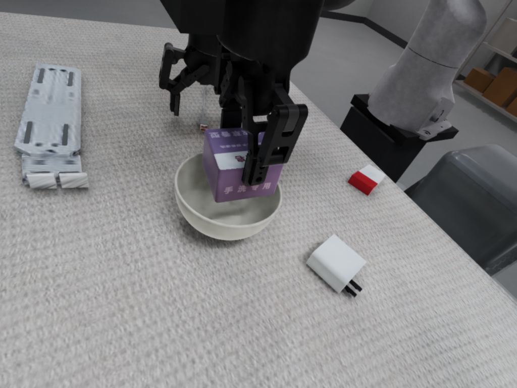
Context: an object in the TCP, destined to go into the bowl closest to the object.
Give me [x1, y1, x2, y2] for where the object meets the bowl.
[110, 110, 330, 330]
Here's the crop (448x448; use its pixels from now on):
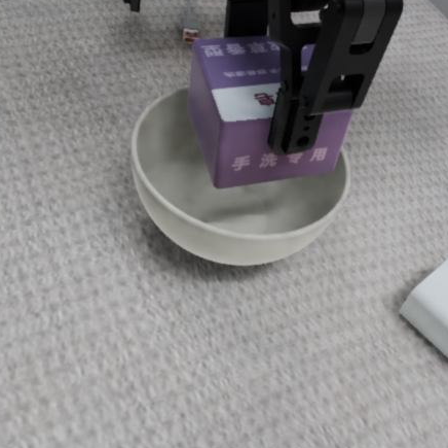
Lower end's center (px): [259, 142]
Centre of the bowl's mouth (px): [245, 150]
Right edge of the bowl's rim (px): [346, 179]
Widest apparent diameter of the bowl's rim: 214 px
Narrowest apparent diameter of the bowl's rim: 143 px
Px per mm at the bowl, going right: 1.8
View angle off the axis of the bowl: 48 deg
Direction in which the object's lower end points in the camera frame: [-0.25, 0.67, 0.70]
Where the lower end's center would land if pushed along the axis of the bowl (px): [258, 144]
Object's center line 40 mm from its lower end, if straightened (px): [275, 85]

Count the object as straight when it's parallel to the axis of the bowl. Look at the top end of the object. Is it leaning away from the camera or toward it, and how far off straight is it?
Toward the camera, 2 degrees

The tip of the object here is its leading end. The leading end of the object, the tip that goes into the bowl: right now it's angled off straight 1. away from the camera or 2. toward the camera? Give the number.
1

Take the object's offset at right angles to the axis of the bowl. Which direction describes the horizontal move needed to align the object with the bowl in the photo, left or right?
Left

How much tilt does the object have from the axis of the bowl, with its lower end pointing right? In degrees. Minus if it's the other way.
0

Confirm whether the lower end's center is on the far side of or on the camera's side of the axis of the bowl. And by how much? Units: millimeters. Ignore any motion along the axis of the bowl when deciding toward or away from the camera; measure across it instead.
Far side, 7.9 mm

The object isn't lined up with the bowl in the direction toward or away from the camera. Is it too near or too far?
Too far
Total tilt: 2 deg
